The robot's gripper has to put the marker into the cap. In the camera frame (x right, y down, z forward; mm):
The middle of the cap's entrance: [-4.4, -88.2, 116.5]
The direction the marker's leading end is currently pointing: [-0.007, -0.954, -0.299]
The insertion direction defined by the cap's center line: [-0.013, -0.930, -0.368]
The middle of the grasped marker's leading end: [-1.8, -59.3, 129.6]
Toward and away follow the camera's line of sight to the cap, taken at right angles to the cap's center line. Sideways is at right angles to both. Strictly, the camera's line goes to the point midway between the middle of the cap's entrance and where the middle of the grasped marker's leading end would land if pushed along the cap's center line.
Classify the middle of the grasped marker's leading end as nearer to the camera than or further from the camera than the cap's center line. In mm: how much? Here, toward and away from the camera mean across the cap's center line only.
Further, 1.5 mm
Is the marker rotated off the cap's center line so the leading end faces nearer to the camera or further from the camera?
Further
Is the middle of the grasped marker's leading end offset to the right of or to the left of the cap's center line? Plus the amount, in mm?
Right, 2.2 mm
